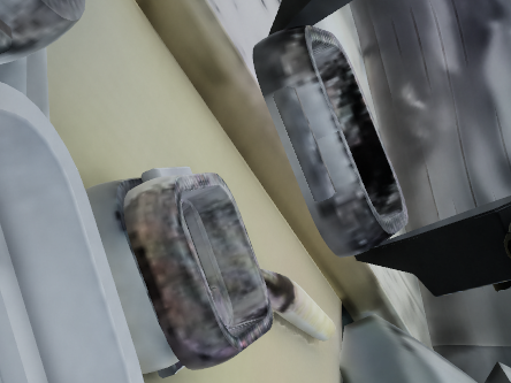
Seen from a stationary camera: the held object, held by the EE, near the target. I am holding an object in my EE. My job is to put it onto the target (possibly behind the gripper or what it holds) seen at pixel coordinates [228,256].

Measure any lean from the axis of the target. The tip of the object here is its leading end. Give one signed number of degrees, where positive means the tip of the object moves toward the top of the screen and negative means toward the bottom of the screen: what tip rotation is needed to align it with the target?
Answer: 2

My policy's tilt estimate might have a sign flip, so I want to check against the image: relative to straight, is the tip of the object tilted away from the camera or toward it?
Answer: The tip is tilted away from the camera.

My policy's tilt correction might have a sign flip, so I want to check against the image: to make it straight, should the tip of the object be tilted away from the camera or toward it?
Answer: The tip should be tilted toward the camera.

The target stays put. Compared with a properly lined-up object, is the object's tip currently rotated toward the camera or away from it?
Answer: The tip is rotated 4° away from the camera.

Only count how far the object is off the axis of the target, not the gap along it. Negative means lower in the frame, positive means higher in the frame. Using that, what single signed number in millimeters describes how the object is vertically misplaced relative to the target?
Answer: +16 mm

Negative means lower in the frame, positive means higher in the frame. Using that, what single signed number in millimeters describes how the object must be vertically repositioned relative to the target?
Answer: -16 mm

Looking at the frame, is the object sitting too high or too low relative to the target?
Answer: Too high
